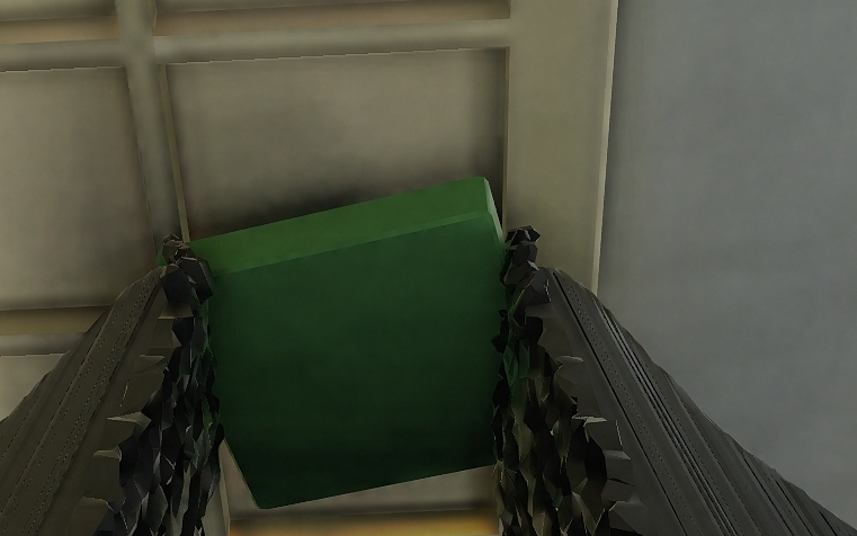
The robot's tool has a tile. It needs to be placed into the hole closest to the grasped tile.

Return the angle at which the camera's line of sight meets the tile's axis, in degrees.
42°

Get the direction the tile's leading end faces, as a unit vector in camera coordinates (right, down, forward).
[-0.02, -0.63, 0.78]

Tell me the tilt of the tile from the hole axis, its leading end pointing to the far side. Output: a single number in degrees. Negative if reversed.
0

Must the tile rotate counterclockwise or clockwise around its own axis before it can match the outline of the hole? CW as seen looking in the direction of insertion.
Clockwise

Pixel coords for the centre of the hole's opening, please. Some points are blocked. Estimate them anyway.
[341, 196]

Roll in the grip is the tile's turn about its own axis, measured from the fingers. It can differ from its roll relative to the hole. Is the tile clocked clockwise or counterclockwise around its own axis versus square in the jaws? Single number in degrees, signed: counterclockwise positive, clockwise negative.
16

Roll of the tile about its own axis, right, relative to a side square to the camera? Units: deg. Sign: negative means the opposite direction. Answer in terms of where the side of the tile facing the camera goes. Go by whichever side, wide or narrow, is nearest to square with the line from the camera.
-15

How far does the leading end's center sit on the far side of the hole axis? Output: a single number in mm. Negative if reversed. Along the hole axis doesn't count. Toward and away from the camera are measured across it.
6.2

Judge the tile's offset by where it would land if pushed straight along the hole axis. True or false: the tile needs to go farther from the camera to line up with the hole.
False

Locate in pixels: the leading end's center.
[363, 334]

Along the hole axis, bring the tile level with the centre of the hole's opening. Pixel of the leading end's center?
[362, 253]

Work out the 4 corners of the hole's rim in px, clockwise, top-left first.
[153, 60], [511, 45], [506, 314], [194, 327]

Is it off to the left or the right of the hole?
right

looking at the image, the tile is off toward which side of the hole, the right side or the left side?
the right side

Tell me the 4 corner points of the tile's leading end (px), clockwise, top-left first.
[154, 247], [485, 171], [553, 412], [259, 472]
